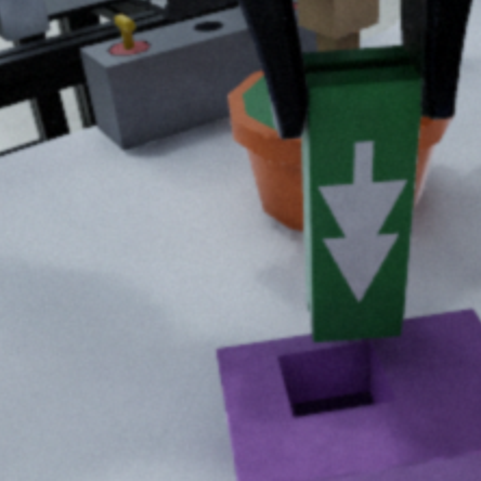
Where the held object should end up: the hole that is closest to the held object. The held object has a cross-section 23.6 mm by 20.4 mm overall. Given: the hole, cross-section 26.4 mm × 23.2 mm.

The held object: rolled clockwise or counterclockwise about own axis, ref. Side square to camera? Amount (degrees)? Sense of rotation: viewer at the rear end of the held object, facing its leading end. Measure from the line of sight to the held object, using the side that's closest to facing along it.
counterclockwise, 9 degrees
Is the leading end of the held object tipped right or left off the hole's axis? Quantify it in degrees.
left, 1 degree
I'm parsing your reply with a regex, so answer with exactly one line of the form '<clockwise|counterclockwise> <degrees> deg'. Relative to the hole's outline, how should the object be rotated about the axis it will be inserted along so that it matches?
counterclockwise 6 deg
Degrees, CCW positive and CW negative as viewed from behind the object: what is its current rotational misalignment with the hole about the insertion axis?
-6°
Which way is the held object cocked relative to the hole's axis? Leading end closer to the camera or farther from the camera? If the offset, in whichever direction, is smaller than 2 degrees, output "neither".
neither
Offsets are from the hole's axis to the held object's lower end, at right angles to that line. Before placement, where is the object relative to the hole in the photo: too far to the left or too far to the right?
It's too far to the right.
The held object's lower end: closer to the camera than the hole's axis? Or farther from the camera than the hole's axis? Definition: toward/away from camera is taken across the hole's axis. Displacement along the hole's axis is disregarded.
farther
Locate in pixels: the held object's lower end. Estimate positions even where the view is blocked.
[352, 317]
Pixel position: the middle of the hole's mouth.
[334, 377]
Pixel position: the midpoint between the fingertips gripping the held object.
[360, 117]
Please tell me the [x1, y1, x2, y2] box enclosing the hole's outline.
[277, 341, 396, 417]
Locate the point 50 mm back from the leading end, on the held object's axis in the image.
[356, 150]
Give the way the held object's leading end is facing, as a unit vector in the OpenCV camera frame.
[0.06, 0.77, 0.63]
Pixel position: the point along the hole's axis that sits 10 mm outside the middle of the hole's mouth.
[334, 349]
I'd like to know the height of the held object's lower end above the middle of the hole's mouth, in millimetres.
6.5 mm
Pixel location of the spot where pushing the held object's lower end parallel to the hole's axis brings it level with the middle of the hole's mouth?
[352, 334]
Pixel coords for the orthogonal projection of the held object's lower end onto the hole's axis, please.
[334, 359]
